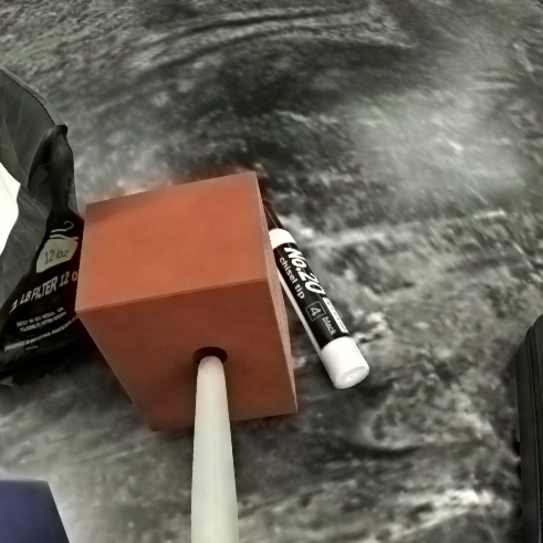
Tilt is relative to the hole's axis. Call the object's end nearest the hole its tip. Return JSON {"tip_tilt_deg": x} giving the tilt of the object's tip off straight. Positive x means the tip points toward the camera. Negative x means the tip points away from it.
{"tip_tilt_deg": -14.4}
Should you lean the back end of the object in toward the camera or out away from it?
away
